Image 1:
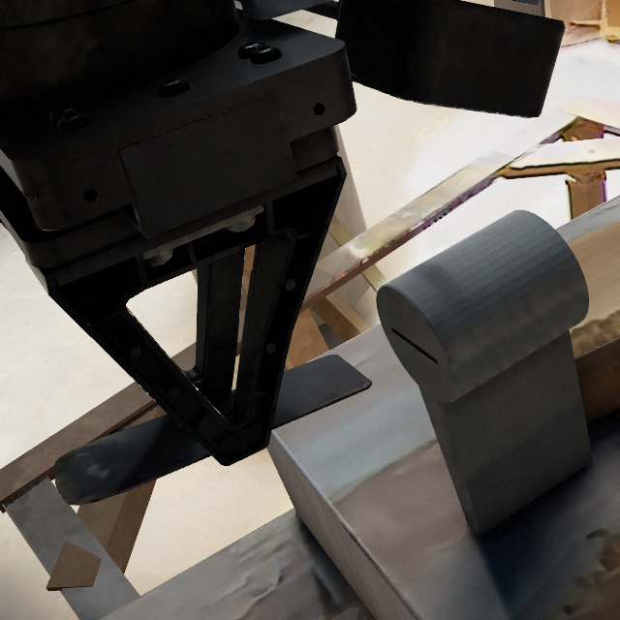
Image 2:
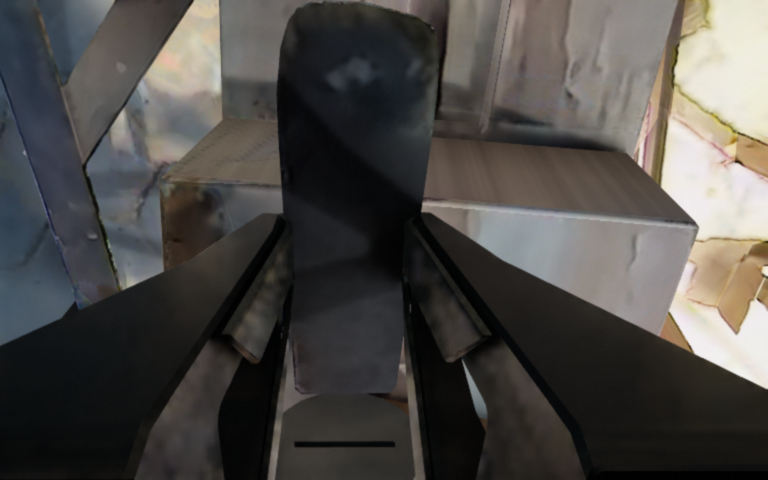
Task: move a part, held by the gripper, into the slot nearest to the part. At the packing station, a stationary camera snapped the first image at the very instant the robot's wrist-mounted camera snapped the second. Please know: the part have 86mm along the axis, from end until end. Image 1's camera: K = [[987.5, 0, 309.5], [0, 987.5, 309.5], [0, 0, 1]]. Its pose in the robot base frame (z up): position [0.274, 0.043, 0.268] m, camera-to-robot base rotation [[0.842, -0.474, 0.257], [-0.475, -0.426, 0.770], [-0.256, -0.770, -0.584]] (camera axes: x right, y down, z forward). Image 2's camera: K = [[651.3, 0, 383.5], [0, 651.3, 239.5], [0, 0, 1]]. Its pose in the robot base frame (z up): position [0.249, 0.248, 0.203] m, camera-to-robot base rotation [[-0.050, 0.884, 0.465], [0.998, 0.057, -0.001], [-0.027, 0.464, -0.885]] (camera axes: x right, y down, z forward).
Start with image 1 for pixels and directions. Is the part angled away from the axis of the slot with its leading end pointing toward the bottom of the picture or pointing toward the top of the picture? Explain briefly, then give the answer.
Leading end at x=354, y=368
50 mm back along its center line: x=189, y=434
If it were straight, that would be at x=198, y=461
The difference has a component of 27.6 px toward the top of the picture
At about 3.8 px/mm, that's 27.6 / 3.8 = 7.3 mm
Its rear end leans asin(7.3 / 50) = 8° that way, so its leading end points toward the bottom of the picture
Answer: Down
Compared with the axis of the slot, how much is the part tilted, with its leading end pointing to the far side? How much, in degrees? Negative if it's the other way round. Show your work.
If it were straight, the part would be seen about 75° from end-on
It's seen about 69° from end-on
Its rear end leans 75 - 69 = 6° to the near side, so its leading end points to the far side
Answer: 6
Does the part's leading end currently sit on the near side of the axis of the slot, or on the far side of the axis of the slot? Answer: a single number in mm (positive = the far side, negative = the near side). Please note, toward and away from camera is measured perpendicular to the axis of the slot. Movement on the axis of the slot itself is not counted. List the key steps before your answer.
Image 1: leading end at x=354, y=368, slot at x=413, y=345
Image 2: leading end at x=345, y=392, slot at x=344, y=444
Let g be the gap along the axis, d the offset away from image 1's camera, and s the offset downward in image 1
s ≈ -2.7 mm
In image 1 it looks 17.4 mm out along the axis: 0.95 g + 0.33 d = 17.4
In image 2 it looks -0.2 mm across the axis (right is positive): 0.78 d - 0.62 s = -0.2
Solving: g = 19.2 mm, d = -2.4 mm
Answer: -2.4
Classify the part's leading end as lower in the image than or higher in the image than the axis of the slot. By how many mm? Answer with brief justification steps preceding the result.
Leading end at x=354, y=368, slot at x=413, y=345
Gap along the axis ≈ 19.3 mm
Pushed straight in, it lands at x=411, y=335
Its miss has a component of 9.5 px toward the top of the picture
Scale that way ≈ 3.52 px/mm
Offset = 9.5 / 3.52 = 2.7 mm
Answer: Higher, 2.7 mm
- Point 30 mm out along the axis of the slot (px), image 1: x=325, y=397
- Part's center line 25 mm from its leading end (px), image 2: x=348, y=311
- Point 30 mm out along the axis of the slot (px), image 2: x=347, y=343
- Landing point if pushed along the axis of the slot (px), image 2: x=343, y=455
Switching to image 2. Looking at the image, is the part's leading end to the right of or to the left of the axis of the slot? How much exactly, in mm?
Left, 0.2 mm
